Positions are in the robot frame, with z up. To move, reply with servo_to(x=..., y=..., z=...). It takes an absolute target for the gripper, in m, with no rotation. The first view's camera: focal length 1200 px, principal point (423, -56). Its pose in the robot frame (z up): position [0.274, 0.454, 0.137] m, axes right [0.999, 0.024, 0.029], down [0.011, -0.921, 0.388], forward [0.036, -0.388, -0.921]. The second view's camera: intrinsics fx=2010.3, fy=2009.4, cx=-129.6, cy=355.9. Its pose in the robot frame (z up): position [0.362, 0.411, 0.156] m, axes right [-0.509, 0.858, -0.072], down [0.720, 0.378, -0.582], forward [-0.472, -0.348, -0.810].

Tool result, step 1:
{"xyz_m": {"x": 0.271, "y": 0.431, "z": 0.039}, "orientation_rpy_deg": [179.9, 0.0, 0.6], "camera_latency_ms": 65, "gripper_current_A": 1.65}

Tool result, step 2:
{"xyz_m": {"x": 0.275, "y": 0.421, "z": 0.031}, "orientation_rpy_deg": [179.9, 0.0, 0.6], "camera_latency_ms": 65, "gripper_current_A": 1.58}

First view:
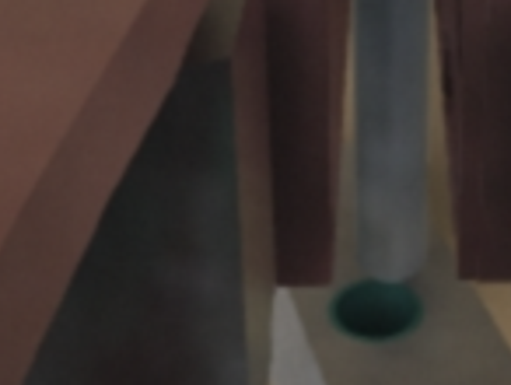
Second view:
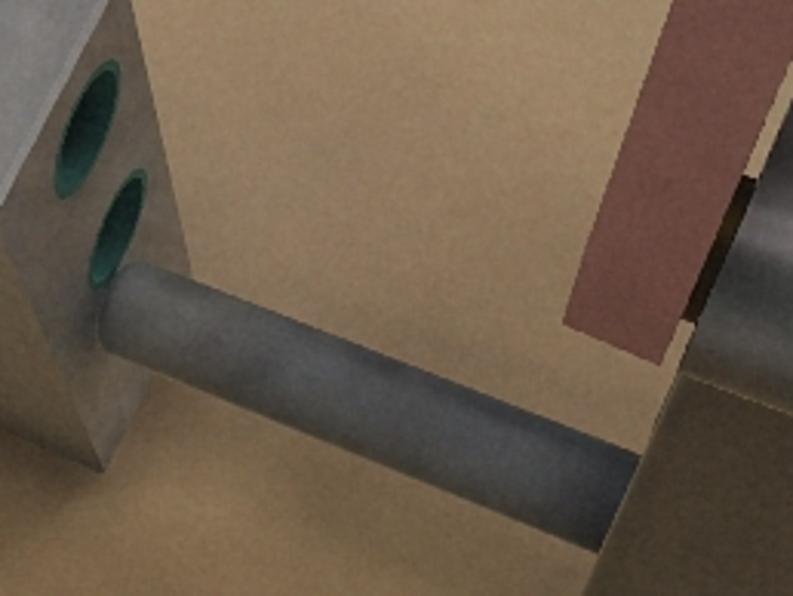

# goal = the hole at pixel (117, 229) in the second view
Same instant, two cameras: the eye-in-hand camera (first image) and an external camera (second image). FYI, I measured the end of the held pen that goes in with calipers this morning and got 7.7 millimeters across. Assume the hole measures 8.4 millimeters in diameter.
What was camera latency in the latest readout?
65 ms
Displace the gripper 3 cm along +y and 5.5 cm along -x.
servo_to(x=0.220, y=0.451, z=0.031)
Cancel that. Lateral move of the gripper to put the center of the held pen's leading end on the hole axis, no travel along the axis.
servo_to(x=0.273, y=0.421, z=0.038)
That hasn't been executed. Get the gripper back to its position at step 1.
servo_to(x=0.271, y=0.431, z=0.039)
